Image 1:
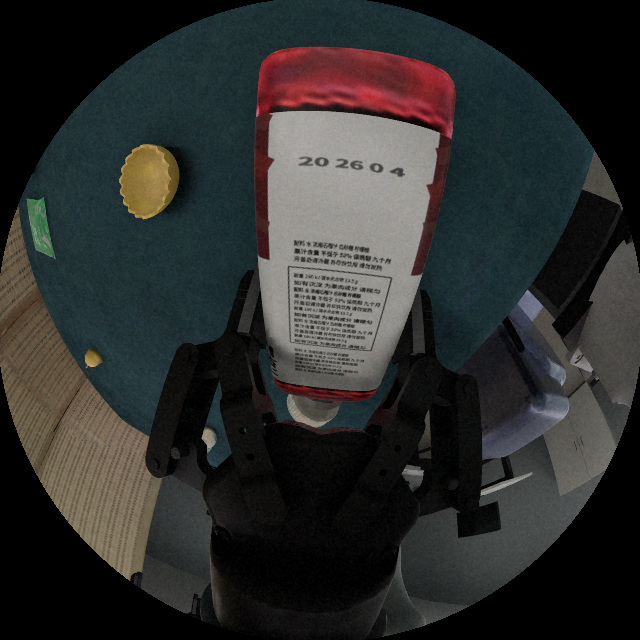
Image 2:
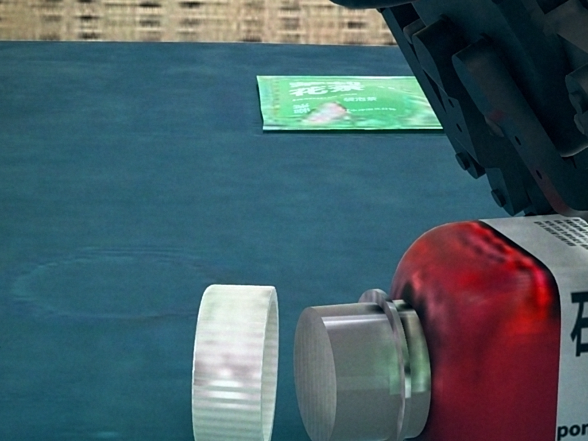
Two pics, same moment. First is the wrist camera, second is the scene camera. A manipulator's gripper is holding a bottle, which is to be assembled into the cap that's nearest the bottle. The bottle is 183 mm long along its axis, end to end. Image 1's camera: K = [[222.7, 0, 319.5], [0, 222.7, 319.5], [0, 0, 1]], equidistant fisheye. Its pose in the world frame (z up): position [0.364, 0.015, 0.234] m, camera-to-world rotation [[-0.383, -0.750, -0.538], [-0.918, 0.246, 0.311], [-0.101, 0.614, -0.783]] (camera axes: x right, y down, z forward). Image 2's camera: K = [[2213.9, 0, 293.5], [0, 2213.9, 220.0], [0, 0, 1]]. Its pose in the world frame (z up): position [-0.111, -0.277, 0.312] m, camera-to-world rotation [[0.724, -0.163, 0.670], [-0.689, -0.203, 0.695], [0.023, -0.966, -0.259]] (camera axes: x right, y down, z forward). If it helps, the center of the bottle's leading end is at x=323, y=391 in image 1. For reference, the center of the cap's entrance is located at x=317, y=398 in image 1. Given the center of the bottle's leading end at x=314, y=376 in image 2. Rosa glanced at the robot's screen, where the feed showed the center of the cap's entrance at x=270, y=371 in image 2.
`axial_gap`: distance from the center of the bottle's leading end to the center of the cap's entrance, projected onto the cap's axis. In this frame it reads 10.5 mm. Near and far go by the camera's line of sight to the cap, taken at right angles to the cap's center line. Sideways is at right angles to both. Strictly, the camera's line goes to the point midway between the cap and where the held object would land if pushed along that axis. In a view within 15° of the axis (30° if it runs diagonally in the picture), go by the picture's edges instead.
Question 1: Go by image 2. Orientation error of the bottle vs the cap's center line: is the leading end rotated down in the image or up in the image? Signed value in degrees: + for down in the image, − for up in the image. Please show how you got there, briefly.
Leading end at x=314, y=376
50 mm back along its center line: x=510, y=359
If it were straight, that would be at x=527, y=387
The difference has a component of 28.1 px up in the image
At about 4.21 px/mm, that's 28.1 / 4.21 = 6.7 mm
Its rear end leans asin(6.7 / 50) = 8° that way, so its leading end points down in the image
=> 8

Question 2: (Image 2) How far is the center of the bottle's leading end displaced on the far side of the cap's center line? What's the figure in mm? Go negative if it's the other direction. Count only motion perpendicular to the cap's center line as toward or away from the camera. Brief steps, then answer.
Image 2: leading end at x=314, y=376, cap at x=270, y=371
Image 1: leading end at x=323, y=391, cap at x=317, y=398
Let g be the gap along the axis, d the offset away from image 2's camera, and s the offset downward in image 2
s ≈ 0.6 mm
In image 2 it looks 10.5 mm out along the axis: 1.0 g + 0.09 d = 10.5
In image 1 it looks -0.5 mm across the axis (right is positive): -0.98 d - 0.21 s = -0.5
Solving: g = 10.5 mm, d = 0.4 mm
=> 0.4

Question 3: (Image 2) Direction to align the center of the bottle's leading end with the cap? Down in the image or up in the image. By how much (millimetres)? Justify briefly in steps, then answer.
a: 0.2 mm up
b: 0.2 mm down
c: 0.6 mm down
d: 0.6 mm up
Leading end at x=314, y=376, cap at x=270, y=371
Gap along the axis ≈ 10.5 mm
Pushed straight in, it lands at x=270, y=374
Its miss has a component of 2.7 px down in the image
Scale that way ≈ 4.24 px/mm
Offset = 2.7 / 4.24 = 0.6 mm
=> d

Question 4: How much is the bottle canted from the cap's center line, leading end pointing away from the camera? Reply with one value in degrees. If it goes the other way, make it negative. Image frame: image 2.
-22
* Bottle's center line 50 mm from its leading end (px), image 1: x=329, y=344
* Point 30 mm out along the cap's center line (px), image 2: x=396, y=378
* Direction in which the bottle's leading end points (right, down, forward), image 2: [-0.95, 0.06, -0.29]
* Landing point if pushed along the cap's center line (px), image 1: x=317, y=397
